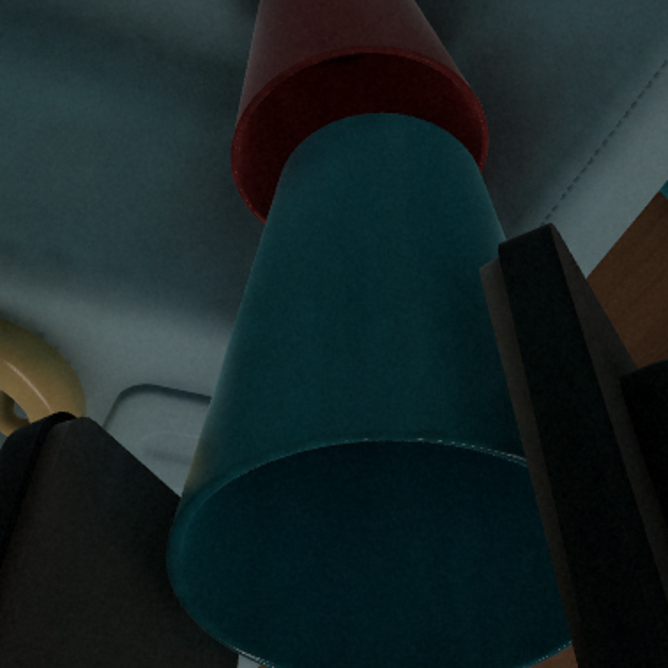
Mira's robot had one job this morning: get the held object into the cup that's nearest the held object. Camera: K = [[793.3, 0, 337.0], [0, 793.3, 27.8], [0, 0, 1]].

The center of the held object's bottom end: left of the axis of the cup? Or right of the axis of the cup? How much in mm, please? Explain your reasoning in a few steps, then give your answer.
Leading end at (380, 197), cup at (361, 158)
Gap along the axis ≈ 9.2 mm
Pushed straight in, it lands at (372, 158)
Its miss has a component of 10.4 px right
Scale that way ≈ 6.22 px/mm
Offset = 10.4 / 6.22 = 1.7 mm
Final answer: right, 1.7 mm
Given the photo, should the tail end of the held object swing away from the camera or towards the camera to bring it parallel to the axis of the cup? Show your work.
If it were straight, the held object would be seen about 43° from end-on
It's seen about 40° from end-on
Its tail end leans 43 - 40 = 3° towards the camera, so its leading end points away from the camera
Final answer: away
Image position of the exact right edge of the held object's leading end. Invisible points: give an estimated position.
(484, 184)
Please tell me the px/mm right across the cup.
6.2
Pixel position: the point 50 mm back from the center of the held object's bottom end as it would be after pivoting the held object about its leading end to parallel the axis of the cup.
(454, 550)
